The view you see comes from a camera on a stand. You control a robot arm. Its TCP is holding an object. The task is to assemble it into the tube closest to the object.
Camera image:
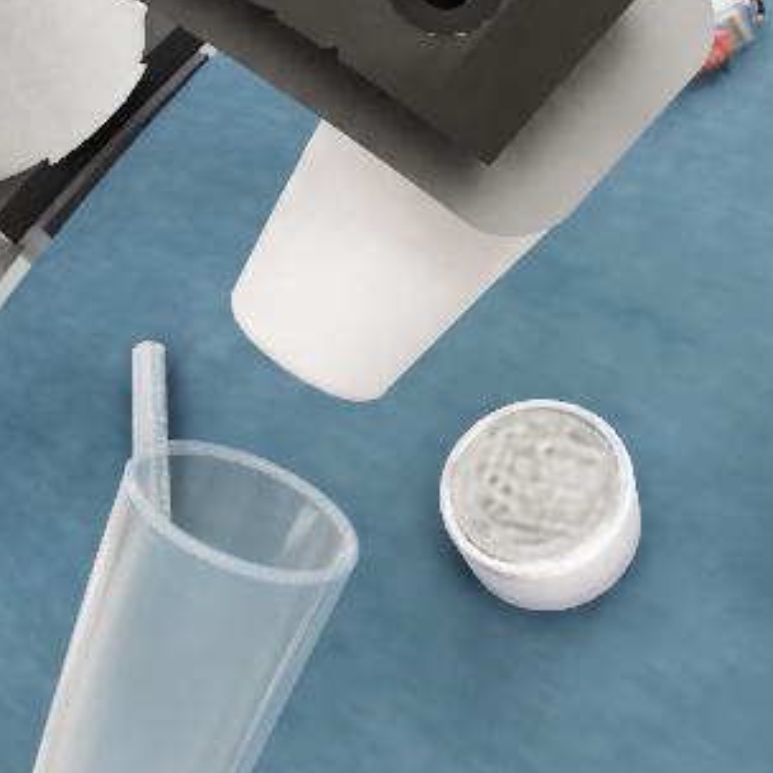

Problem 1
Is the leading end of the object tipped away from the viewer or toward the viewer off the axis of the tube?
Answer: away

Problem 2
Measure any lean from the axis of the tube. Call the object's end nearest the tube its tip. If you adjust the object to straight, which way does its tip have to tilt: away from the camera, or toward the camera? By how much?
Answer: Toward the camera, 4 degrees

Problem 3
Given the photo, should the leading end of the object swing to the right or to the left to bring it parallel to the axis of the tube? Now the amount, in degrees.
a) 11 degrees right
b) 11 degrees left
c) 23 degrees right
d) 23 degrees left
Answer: a

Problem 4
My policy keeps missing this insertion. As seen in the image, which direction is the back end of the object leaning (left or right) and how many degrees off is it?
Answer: Right, 11 degrees

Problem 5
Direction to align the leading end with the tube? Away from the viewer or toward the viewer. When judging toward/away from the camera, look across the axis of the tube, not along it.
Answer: toward

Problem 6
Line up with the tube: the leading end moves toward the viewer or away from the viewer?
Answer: toward
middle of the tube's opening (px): [246, 501]
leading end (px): [304, 347]
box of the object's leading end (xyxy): [225, 293, 379, 406]
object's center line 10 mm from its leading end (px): [372, 252]
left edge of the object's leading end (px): [228, 298]
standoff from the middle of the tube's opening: 0.013 m
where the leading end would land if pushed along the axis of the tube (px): [249, 475]
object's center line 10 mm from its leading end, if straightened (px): [353, 240]
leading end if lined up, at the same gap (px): [304, 366]
